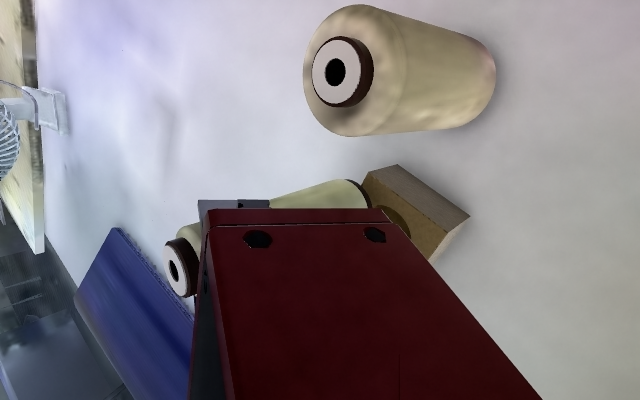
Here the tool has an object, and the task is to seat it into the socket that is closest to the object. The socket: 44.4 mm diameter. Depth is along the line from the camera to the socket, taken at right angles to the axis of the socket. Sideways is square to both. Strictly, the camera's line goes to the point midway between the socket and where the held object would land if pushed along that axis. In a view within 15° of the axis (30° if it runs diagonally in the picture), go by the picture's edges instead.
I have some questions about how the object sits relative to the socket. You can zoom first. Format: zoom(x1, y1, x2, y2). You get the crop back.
zoom(120, 0, 500, 380)
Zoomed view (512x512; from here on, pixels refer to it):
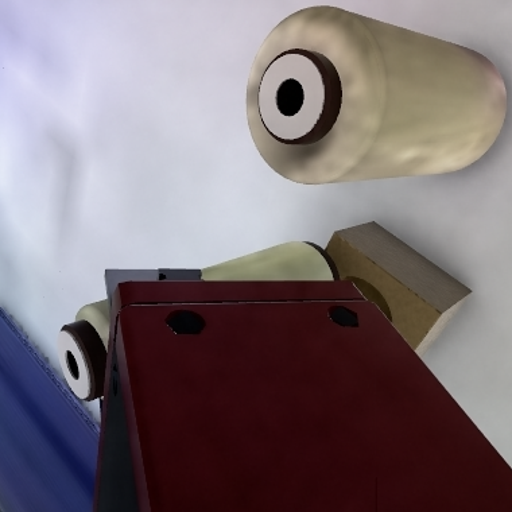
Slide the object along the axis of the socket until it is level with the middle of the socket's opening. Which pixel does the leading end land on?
(325, 273)
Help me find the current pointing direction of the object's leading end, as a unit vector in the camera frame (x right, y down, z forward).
[0.72, -0.22, 0.66]
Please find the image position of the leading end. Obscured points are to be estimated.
(309, 279)
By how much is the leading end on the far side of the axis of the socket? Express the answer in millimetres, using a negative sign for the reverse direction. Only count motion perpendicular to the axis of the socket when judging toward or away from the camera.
3
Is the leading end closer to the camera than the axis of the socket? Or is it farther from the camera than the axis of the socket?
Farther
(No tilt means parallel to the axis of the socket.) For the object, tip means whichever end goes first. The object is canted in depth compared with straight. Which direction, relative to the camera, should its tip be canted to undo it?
Away from the camera
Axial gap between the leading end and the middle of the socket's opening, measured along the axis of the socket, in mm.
15 mm
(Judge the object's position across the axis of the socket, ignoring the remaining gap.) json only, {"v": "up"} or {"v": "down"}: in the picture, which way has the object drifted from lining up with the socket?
{"v": "up"}
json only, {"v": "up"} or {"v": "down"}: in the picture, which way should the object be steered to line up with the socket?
{"v": "down"}
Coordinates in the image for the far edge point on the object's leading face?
(286, 292)
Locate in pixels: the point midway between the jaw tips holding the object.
(134, 323)
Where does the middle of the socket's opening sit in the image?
(352, 318)
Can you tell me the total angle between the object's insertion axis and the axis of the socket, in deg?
7
